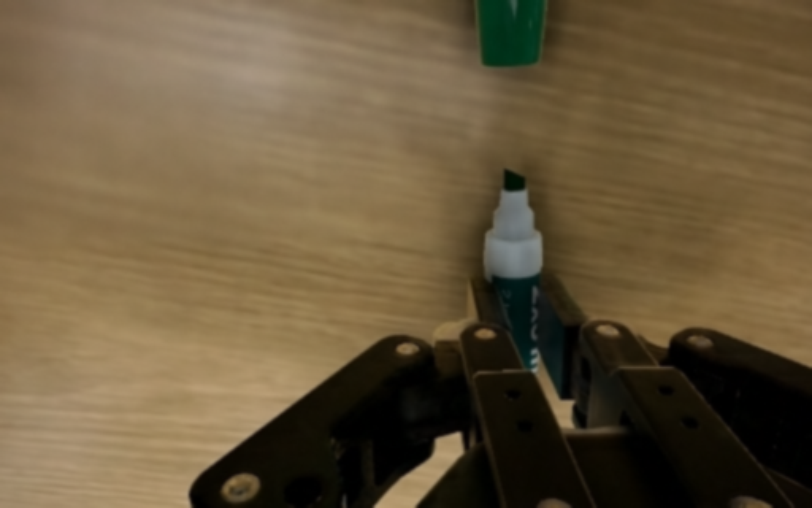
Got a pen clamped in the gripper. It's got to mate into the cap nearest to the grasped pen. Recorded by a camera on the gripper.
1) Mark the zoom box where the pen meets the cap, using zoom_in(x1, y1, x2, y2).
zoom_in(360, 50, 660, 350)
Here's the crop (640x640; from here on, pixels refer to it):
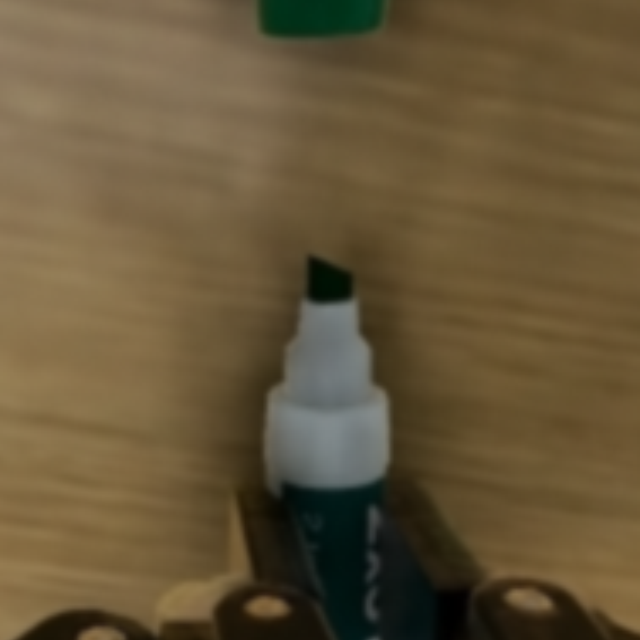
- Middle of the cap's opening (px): [320, 30]
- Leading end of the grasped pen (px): [323, 254]
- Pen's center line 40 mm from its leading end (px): [317, 531]
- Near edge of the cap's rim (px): [320, 36]
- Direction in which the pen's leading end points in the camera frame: [-0.05, -0.94, -0.33]
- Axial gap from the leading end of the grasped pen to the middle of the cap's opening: 27.9 mm
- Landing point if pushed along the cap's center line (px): [326, 32]
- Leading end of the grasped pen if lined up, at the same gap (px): [317, 249]
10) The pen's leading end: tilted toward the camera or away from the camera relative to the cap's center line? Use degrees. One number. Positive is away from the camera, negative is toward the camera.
+6
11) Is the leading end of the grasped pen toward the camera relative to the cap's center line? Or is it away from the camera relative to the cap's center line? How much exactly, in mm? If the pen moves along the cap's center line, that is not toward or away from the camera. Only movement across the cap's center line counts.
Unclear from this view: probably between 9.0 mm toward and 8.0 mm away. A closer look or another angle would help.
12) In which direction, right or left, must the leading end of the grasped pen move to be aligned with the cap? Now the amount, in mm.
Left, 0.7 mm
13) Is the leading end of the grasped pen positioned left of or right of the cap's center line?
Right
